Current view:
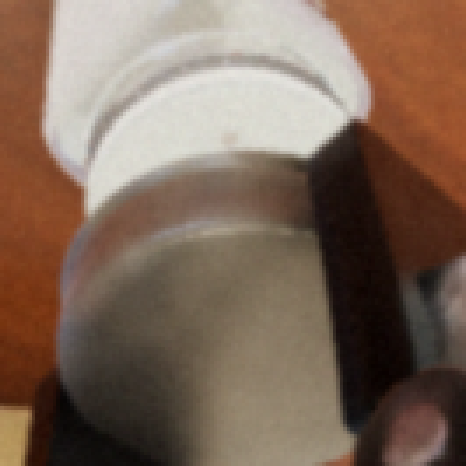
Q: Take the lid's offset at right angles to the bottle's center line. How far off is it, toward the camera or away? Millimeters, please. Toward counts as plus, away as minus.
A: -1.6 mm
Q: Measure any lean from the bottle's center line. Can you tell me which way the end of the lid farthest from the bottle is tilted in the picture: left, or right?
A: Left
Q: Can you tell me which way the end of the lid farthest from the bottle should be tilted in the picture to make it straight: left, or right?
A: Right
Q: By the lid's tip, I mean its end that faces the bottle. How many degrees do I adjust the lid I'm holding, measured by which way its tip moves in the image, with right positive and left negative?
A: -6.8°
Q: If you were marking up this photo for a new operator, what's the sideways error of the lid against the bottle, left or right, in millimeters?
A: Left, 1.3 mm
